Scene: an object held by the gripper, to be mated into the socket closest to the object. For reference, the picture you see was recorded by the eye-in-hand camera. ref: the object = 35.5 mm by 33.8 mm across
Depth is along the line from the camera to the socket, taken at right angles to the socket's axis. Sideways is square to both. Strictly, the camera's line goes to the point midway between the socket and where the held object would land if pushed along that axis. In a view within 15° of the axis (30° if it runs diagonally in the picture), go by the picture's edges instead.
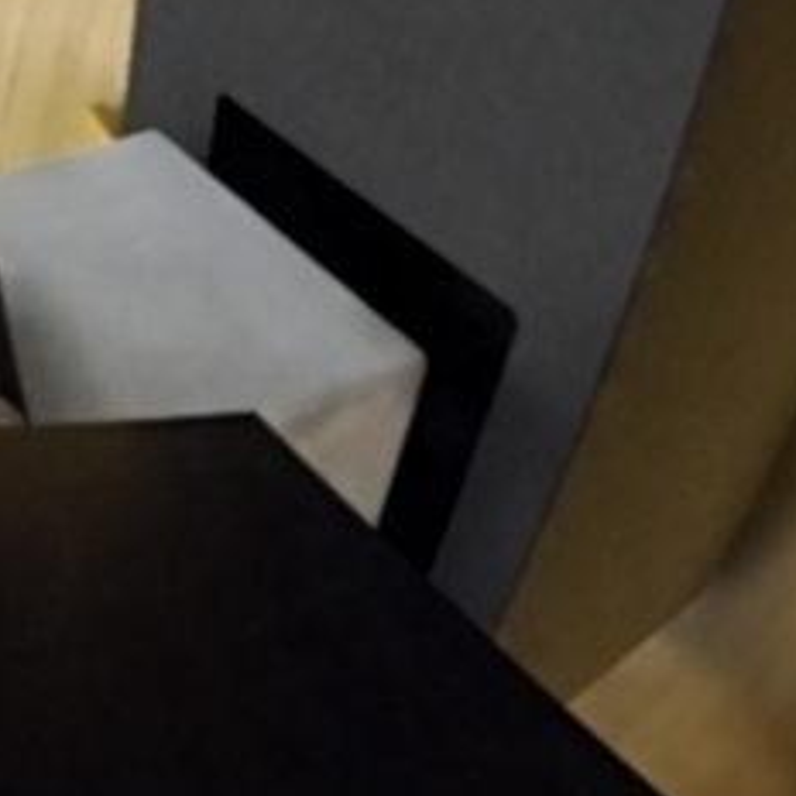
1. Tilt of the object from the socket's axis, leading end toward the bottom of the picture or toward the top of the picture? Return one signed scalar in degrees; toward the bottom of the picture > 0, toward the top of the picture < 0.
0

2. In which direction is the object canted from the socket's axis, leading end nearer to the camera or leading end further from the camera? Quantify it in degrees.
0°

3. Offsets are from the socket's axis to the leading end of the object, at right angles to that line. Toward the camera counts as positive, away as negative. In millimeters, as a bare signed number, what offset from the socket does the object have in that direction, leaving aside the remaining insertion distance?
-5

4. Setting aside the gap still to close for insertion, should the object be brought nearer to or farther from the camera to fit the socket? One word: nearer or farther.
nearer

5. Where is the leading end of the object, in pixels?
(250, 382)

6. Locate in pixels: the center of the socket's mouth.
(319, 353)

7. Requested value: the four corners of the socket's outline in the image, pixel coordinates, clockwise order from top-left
(218, 87), (522, 314), (415, 611), (173, 377)

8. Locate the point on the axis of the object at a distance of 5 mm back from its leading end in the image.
(204, 401)

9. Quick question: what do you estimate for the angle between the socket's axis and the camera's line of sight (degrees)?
54

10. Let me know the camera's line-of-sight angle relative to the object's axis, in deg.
58

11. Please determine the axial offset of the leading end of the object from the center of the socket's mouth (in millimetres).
5

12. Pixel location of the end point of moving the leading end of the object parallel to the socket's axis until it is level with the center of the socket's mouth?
(290, 364)

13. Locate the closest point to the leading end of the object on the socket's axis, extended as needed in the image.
(278, 372)
